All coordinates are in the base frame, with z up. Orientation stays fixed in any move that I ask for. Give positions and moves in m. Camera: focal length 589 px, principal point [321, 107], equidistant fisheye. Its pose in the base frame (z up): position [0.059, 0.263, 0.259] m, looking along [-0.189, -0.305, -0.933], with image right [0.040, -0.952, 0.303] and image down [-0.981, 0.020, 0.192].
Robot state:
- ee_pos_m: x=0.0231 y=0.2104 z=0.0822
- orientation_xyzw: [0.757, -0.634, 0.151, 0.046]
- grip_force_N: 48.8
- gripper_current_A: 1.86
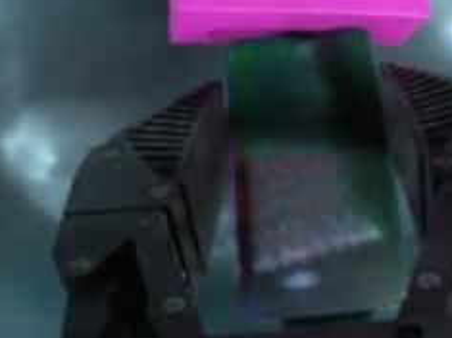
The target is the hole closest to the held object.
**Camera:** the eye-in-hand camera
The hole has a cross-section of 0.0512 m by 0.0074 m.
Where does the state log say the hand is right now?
x=0.0231 y=0.2104 z=0.0822
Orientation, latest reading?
[0.757, -0.634, 0.151, 0.046]
